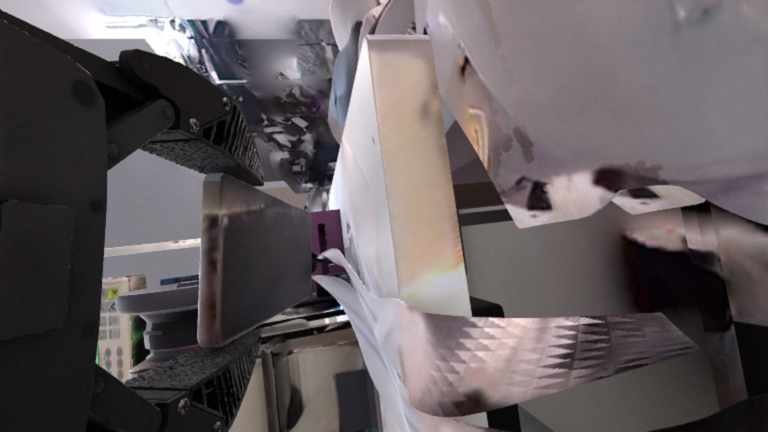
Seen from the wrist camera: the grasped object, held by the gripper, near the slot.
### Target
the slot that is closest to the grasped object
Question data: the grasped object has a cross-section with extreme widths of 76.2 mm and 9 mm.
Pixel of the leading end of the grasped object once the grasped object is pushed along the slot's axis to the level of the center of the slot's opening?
[310, 254]
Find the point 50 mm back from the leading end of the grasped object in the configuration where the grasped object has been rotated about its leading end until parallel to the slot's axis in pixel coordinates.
[305, 254]
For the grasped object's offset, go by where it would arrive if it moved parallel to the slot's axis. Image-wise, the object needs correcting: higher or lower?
Higher
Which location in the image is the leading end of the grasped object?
[307, 254]
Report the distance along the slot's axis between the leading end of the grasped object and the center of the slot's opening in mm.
Hard to tell from nearly end-on: roughly 185 to 238 mm. A look from the side would settle it.
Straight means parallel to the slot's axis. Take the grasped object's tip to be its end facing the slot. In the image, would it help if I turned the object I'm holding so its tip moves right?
No
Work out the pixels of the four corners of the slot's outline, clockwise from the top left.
[317, 223], [324, 222], [330, 275], [322, 276]
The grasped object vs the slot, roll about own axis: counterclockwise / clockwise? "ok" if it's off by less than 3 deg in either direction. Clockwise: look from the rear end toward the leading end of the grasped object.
Clockwise
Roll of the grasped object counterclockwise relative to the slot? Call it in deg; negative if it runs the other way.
-6
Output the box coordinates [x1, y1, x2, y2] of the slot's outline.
[317, 222, 330, 276]
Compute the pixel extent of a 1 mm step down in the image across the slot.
0.7
